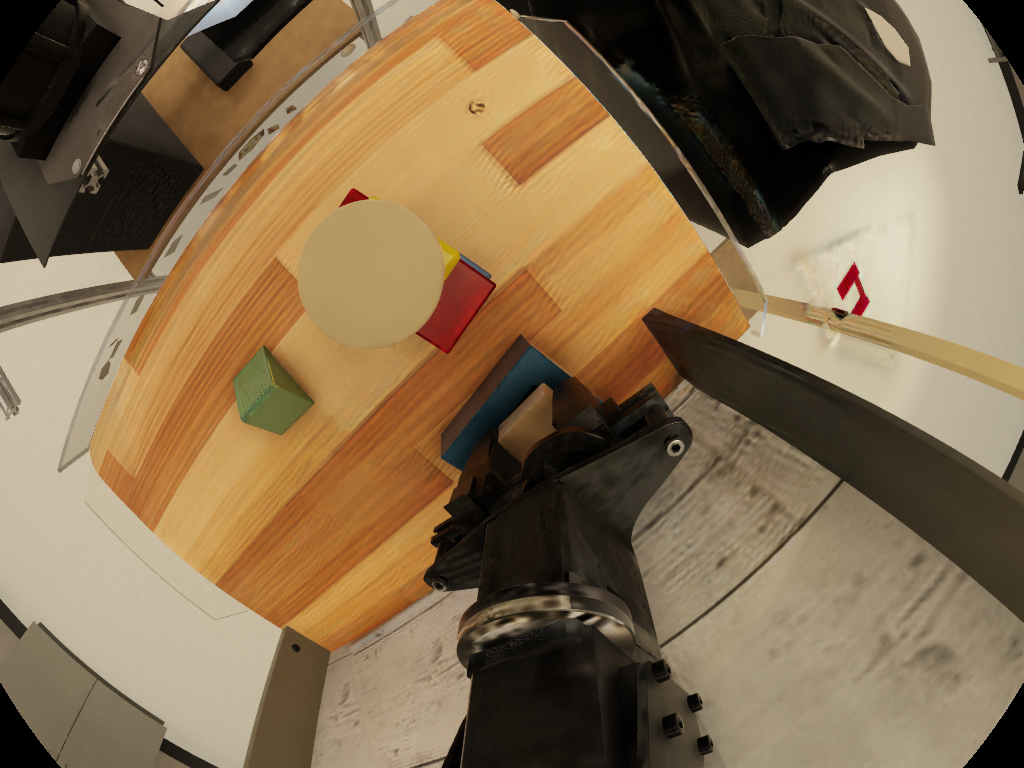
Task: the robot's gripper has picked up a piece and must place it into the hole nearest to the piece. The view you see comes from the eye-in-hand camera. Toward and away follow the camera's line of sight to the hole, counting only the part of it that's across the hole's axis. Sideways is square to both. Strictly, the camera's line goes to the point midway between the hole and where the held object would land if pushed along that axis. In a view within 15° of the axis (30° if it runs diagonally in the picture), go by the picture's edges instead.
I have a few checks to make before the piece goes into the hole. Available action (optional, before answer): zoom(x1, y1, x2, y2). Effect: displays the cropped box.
zoom(410, 330, 610, 530)
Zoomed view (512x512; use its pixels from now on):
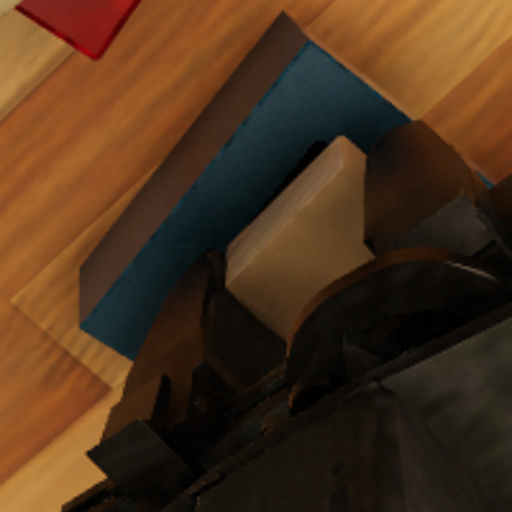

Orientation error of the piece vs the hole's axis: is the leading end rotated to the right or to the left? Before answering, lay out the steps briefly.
Leading end at [344, 243]
10 mm back along its center line: [346, 271]
If it were straight, that would be at [357, 266]
The difference has a component of 12.3 px to the left
At about 6.08 px/mm, that's 12.3 / 6.08 = 2.0 mm
Its rear end leans asin(2.0 / 10) = 12° that way, so its leading end points to the right
=> right

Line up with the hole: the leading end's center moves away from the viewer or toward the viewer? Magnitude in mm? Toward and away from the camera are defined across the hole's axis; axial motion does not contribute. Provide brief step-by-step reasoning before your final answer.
Leading end at [344, 243], hole at [328, 254]
Gap along the axis ≈ 5.5 mm
Pushed straight in, it lands at [337, 231]
Its miss has a component of 16.0 px toward the viewer
Scale that way ≈ 5.0 px/mm
Offset = 16.0 / 5.0 = 3.2 mm
=> away, 3.2 mm

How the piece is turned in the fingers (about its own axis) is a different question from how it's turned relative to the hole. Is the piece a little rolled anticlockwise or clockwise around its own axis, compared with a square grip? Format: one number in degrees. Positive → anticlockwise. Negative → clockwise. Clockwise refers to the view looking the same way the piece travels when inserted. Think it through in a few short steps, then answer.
Across its leading end, its midline runs from [286, 297] to [404, 186]
Square in the fingers, that would run from [278, 289] to [412, 194]
So it's rolled about 8° anticlockwise
=> 8

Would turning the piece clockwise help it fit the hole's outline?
No.

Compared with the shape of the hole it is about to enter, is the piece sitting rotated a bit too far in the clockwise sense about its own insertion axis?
Yes

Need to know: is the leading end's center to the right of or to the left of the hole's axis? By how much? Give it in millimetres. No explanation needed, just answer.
right, 3.3 mm

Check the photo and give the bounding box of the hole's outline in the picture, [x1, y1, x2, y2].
[206, 137, 446, 360]

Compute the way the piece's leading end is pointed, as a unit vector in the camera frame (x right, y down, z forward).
[0.03, -0.38, 0.92]

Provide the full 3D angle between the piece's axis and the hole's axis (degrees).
12°
